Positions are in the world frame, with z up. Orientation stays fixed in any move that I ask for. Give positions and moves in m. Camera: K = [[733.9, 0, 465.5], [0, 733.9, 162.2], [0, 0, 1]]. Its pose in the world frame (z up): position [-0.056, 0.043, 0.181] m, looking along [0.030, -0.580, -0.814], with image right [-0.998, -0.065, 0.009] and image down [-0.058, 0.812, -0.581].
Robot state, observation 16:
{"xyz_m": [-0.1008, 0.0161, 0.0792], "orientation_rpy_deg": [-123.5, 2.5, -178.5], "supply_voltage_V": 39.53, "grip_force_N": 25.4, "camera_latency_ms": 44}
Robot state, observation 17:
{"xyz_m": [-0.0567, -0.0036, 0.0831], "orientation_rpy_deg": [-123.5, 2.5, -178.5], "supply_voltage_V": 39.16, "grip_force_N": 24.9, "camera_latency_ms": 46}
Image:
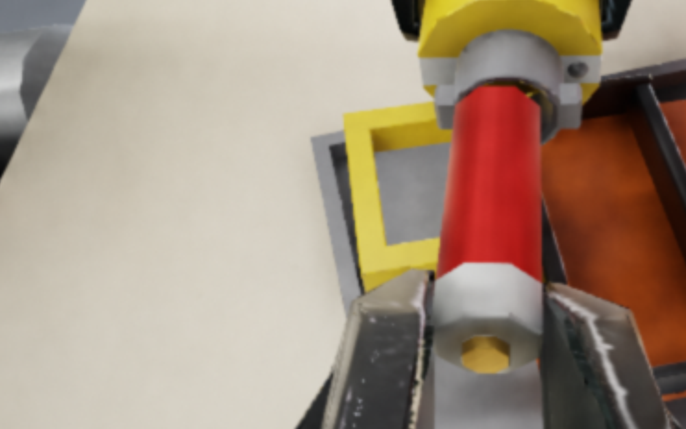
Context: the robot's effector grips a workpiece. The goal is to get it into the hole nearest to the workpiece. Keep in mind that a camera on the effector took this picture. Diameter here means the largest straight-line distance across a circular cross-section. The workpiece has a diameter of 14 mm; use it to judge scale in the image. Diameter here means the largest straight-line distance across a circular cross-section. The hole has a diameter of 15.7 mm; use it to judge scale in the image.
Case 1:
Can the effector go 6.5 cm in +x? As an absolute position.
[0.0083, -0.0036, 0.0831]

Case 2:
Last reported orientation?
[-123.5, 2.5, -178.5]

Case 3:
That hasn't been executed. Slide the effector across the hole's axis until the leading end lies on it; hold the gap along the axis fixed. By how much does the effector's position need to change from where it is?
[-0.0018, 0.0004, -0.0050]

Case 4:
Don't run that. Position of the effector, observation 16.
[-0.1008, 0.0161, 0.0792]
